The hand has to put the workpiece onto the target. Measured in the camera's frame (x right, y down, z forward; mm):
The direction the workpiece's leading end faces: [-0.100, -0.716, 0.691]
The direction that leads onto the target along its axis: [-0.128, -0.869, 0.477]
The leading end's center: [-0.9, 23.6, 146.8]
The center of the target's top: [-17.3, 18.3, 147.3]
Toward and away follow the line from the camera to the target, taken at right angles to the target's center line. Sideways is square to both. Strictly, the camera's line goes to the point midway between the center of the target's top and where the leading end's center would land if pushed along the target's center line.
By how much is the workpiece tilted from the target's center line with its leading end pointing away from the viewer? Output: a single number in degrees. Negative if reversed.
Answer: +15

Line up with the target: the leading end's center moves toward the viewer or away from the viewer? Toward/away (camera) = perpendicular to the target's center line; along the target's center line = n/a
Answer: Toward

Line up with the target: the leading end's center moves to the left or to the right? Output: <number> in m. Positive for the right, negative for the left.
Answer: -0.0156

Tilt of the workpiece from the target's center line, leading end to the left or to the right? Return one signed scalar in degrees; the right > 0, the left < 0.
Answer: +2
